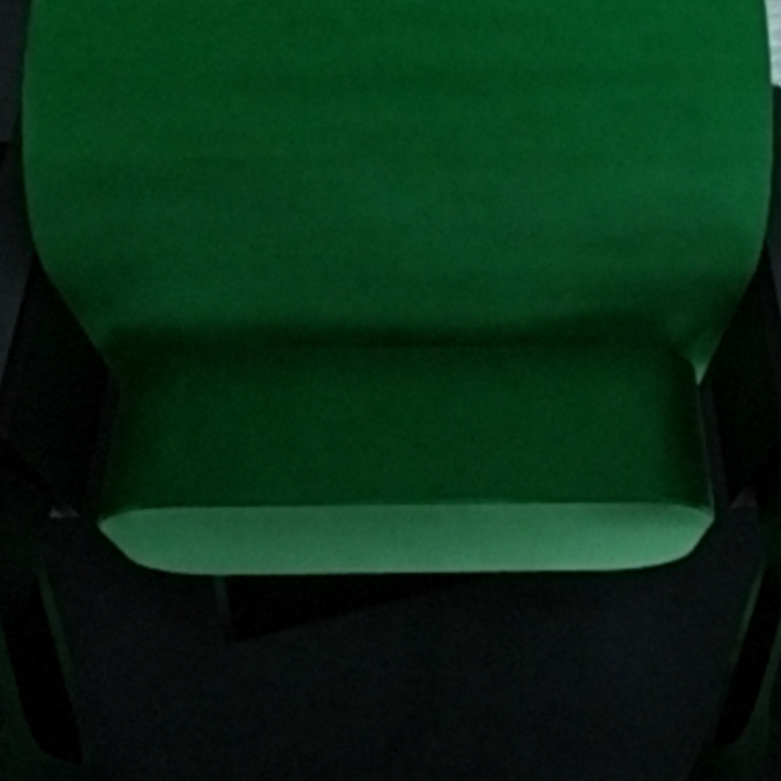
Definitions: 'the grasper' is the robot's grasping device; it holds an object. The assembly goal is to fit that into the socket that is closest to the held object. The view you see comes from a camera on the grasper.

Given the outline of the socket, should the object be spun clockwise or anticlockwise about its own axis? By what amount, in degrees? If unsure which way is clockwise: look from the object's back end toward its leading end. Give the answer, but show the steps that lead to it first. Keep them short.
Across its leading end, its midline runs from (171, 347) to (663, 344)
Matched to the socket, that would run from (169, 403) to (650, 291)
So it's rolled about 13° clockwise
Answer: anticlockwise, 13 degrees
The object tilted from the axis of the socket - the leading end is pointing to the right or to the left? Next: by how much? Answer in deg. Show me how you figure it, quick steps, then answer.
Leading end at (419, 345)
50 mm back along its center line: (405, 132)
If it were straight, that would be at (427, 125)
The difference has a component of 20.9 px to the left
At about 10.99 px/mm, that's 20.9 / 10.99 = 1.9 mm
Its back end leans asin(1.9 / 50) = 2° that way, so its leading end points to the right
Answer: right, 2 degrees
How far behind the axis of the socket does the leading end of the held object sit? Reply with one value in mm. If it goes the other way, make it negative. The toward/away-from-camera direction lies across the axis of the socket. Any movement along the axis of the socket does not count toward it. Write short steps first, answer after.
Leading end at (419, 345), socket at (417, 384)
Gap along the axis ≈ 21.4 mm
Pushed straight in, it lands at (416, 405)
Its miss has a component of 21.4 px toward the viewer
Scale that way ≈ 6.79 px/mm
Offset = 21.4 / 6.79 = 3.2 mm
Answer: -3.2
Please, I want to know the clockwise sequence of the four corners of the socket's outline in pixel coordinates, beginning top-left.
(177, 261), (570, 185), (687, 522), (215, 647)
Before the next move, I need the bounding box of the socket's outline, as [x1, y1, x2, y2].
[177, 185, 687, 647]
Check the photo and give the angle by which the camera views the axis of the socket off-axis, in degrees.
21 degrees
